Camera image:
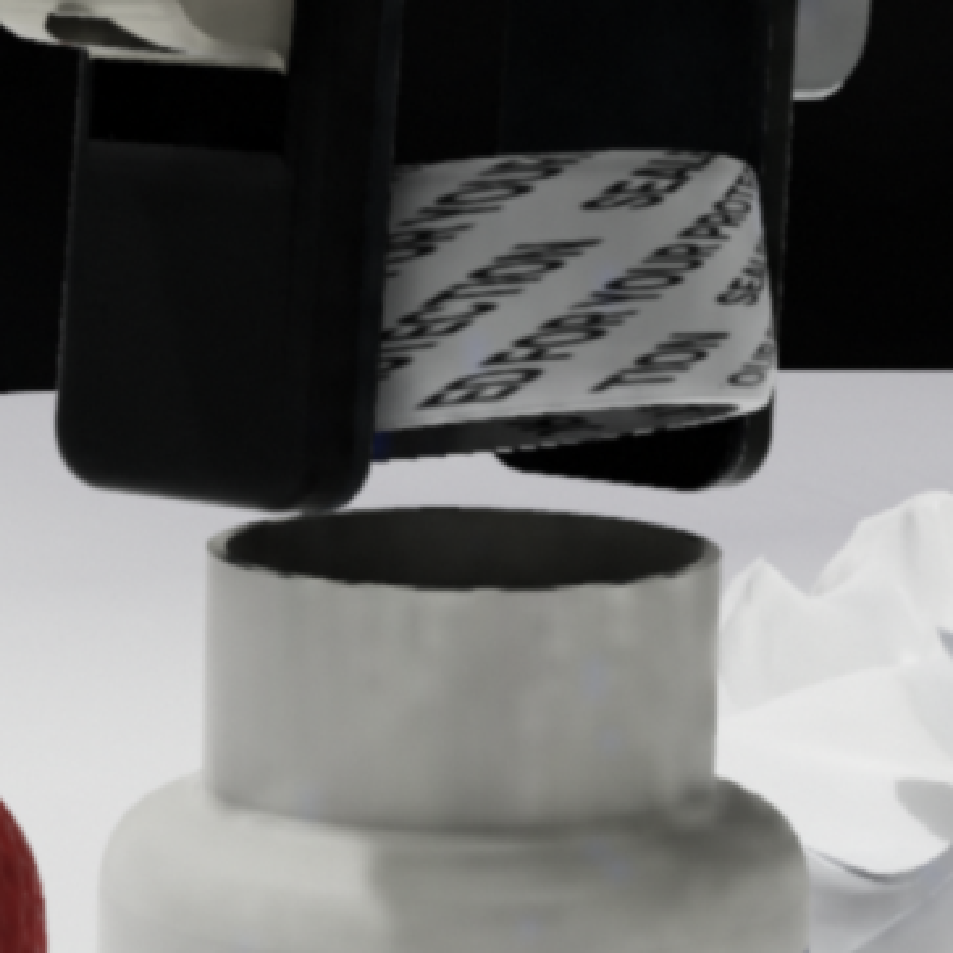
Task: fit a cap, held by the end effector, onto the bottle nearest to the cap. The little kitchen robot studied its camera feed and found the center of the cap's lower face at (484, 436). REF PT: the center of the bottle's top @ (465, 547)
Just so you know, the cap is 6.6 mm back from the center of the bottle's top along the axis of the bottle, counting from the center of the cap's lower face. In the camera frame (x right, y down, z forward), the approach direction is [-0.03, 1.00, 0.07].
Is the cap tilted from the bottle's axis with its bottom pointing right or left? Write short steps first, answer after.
Bottom at (484, 436)
10 mm back along its center line: (468, 287)
If it were straight, that would be at (487, 286)
The difference has a component of 19.0 px left
At about 15.13 px/mm, that's 19.0 / 15.13 = 1.3 mm
Its back end leans asin(1.3 / 10) = 7° that way, so its bottom points right
Answer: right
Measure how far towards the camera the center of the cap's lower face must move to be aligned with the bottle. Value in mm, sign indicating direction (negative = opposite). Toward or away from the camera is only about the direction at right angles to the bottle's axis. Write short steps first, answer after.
Bottom at (484, 436), bottle at (465, 547)
Gap along the axis ≈ 6.6 mm
Pushed straight on, it lands at (481, 534)
Its miss has a component of 13.0 px away from the camera
Scale that way ≈ 2.48 px/mm
Offset = 13.0 / 2.48 = 5.2 mm
Answer: 5.2
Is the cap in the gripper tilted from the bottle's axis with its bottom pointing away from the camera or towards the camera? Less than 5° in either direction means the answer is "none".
towards
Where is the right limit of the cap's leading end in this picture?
(775, 404)
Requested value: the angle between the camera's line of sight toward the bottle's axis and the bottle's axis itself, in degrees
81°
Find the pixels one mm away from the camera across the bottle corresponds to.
2.5
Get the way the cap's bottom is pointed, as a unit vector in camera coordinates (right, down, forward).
[0.11, 0.99, -0.11]
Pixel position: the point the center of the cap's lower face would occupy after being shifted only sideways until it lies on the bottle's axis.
(468, 447)
